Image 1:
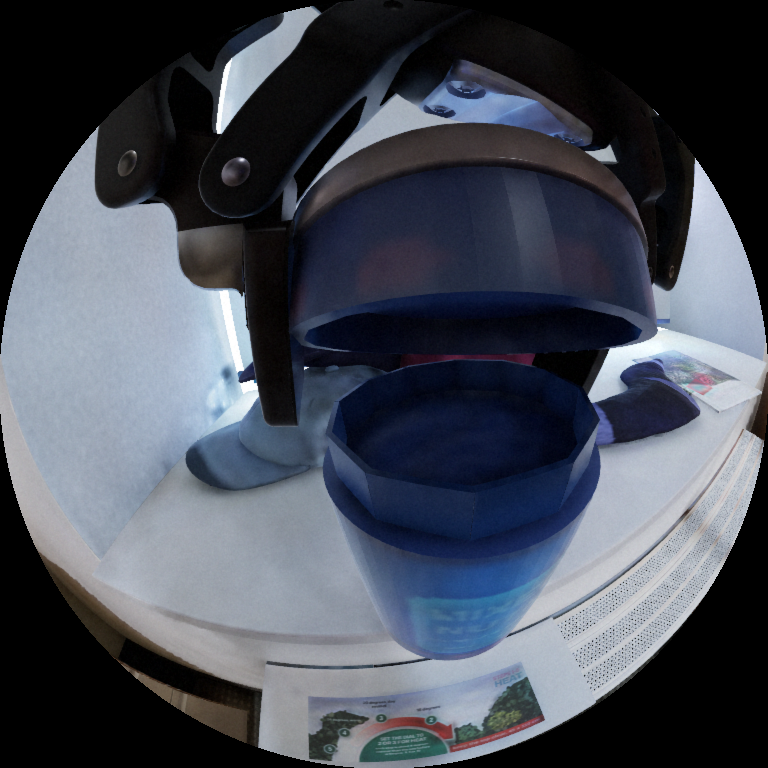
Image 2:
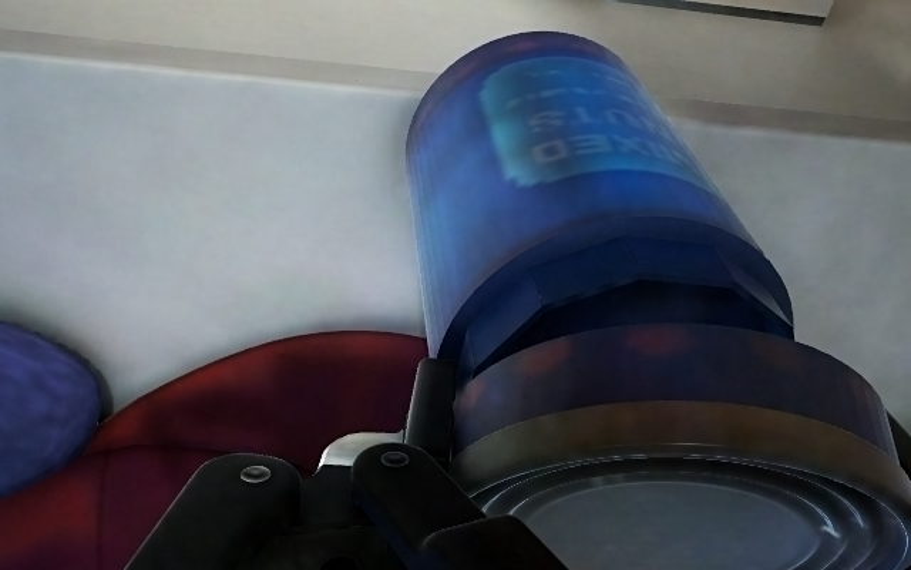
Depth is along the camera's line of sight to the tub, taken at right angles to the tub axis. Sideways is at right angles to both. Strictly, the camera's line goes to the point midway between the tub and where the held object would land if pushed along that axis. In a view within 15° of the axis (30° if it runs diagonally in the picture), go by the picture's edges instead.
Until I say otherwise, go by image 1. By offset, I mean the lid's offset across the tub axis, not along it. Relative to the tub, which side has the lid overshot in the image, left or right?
Right
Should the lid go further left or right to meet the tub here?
left
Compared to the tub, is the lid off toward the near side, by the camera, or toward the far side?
Toward the near side, 4.6 mm.
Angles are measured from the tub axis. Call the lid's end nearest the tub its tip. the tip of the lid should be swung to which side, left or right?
right
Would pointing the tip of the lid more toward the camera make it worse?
Yes
